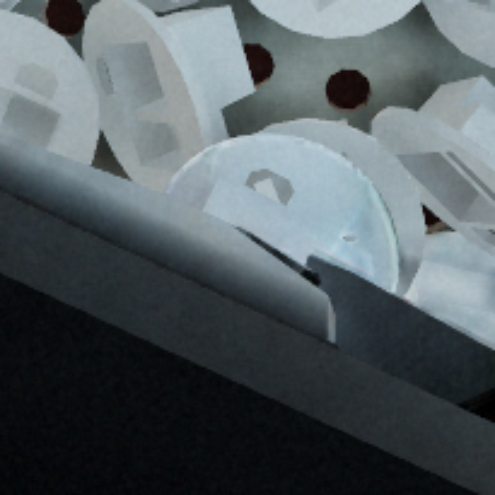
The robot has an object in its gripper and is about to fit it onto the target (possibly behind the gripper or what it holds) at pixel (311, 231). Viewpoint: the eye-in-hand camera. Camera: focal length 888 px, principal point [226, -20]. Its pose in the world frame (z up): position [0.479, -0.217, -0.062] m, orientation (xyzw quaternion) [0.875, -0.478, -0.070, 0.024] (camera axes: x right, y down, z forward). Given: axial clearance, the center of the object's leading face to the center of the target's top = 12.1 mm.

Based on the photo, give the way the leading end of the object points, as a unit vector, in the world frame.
[0.07, 0.02, -1.00]

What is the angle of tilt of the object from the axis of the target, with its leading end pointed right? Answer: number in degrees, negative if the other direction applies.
1

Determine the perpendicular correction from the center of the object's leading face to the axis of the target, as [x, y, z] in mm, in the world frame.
[0.8, -5.7, 0.0]

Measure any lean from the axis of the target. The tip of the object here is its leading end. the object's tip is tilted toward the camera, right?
yes

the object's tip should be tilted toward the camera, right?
no
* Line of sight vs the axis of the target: 22°
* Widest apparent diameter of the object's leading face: 247 px
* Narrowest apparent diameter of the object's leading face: 225 px
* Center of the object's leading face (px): [272, 247]

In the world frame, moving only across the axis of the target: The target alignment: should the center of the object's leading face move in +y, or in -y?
-y
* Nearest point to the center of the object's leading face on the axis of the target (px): [311, 266]

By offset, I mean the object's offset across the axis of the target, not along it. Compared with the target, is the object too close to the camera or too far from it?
Too close
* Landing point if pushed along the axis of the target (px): [276, 214]
